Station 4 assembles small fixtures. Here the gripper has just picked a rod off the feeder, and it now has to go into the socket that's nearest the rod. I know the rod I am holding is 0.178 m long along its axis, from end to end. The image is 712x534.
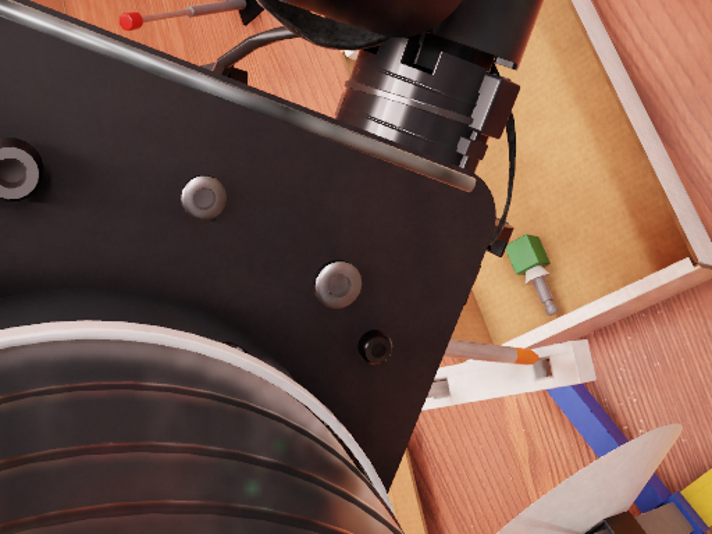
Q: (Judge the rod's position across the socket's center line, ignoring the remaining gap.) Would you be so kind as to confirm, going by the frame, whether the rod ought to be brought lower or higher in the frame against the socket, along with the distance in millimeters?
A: Lower, 3.7 mm

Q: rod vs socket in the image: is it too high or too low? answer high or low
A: high

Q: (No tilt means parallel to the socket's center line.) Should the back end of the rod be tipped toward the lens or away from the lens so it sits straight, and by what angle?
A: Toward the lens, 7.9°

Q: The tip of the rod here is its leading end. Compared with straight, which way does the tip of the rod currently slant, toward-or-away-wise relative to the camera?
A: Toward the camera

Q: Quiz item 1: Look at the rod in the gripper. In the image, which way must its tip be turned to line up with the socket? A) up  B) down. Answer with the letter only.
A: A

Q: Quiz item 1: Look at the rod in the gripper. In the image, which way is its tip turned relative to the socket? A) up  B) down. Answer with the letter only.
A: B
